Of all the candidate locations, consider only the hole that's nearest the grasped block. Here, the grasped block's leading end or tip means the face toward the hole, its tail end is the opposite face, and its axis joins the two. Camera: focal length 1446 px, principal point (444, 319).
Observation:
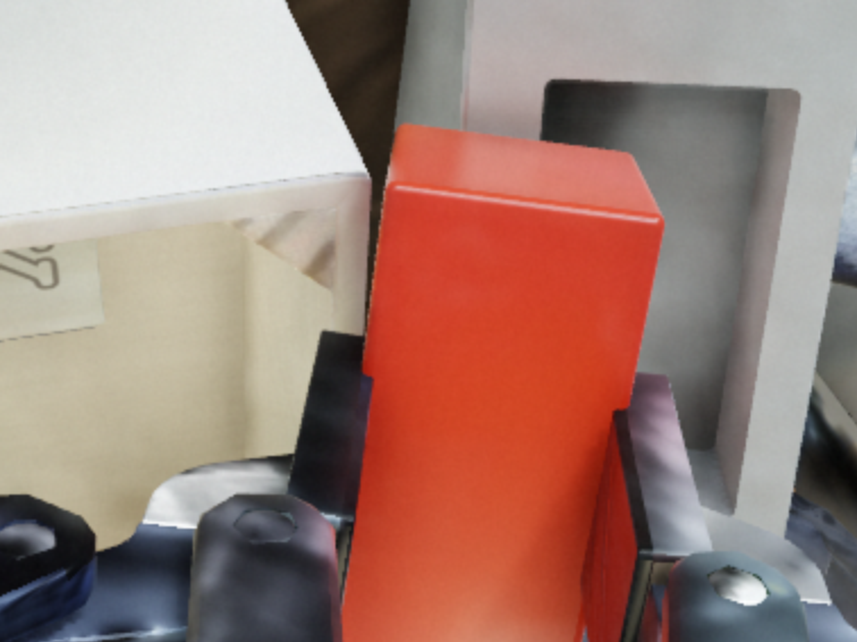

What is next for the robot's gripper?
Swing the grasped block's tail end 2° left and 6° away from the camera, pivoting on its leading end. Turn it 5° counterclockwise, as seen from its tail end. Move the grasped block 21.8 mm right and 2.3 mm toward the camera. Then slide it straight in.
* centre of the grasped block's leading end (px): (480, 363)
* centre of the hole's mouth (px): (646, 314)
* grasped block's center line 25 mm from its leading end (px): (486, 446)
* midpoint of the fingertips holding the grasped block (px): (483, 425)
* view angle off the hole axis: 27°
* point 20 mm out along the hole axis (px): (665, 390)
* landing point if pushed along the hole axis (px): (480, 351)
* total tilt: 6°
